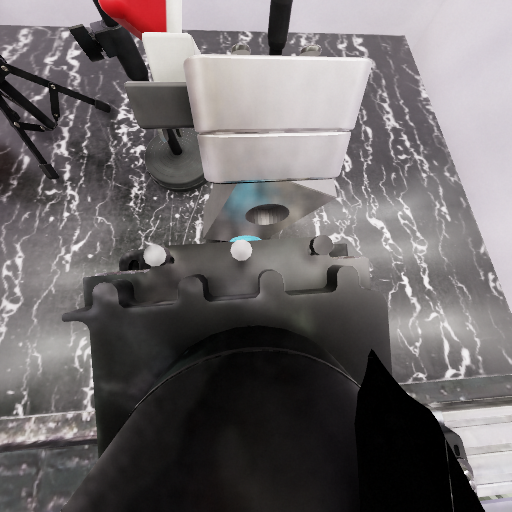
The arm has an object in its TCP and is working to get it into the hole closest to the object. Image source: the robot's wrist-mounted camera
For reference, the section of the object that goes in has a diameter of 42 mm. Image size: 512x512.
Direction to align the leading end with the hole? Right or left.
Right

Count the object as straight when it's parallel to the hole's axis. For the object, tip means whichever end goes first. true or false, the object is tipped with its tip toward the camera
false

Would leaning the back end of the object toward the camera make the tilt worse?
Yes

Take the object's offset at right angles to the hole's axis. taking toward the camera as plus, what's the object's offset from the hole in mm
-10.5 mm
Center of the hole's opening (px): (267, 215)
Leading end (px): (245, 242)
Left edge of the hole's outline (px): (245, 217)
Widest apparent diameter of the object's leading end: 34 px
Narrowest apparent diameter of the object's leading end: 15 px
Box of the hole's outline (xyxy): [245, 203, 289, 224]
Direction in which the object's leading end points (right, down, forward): [-0.07, -0.94, 0.35]
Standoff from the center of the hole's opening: 22.5 mm
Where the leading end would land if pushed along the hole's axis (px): (244, 221)
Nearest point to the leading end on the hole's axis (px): (268, 237)
